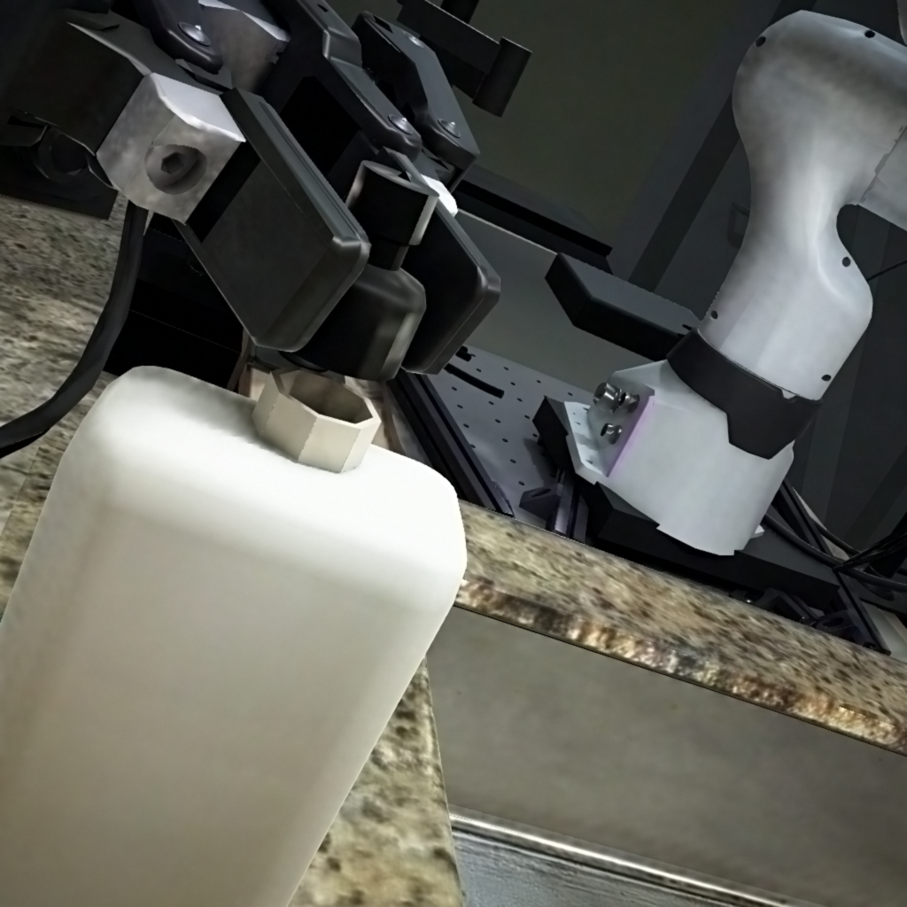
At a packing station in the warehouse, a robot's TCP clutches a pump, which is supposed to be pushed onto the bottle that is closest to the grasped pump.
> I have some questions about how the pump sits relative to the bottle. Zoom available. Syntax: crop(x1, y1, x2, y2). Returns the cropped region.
crop(120, 120, 510, 510)
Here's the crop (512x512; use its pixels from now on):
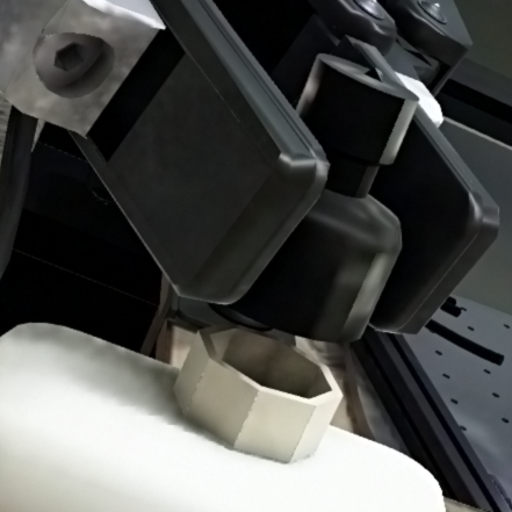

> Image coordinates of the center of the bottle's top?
(271,362)

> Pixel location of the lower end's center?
(275,302)

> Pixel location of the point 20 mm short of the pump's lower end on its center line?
(337,157)

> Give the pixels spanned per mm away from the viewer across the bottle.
2.9

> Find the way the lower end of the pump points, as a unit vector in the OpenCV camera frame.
[-0.41, 0.85, 0.35]

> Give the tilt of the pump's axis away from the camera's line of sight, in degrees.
72°

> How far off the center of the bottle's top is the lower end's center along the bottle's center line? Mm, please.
7 mm

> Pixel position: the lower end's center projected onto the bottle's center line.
(293,314)

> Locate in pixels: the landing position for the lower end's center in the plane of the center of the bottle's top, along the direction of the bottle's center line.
(253,350)

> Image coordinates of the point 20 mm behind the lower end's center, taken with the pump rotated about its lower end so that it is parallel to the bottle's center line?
(340,159)

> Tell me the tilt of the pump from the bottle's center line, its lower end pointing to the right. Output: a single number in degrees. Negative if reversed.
1

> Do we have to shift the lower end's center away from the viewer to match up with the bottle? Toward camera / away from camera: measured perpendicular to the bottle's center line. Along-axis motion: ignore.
no

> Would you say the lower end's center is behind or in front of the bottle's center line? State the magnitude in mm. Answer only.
behind, 1 mm

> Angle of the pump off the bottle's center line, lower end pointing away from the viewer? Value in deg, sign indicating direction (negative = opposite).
-1

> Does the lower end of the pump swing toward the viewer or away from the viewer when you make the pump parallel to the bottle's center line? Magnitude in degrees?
away, 1°

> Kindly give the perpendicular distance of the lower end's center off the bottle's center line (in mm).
3 mm
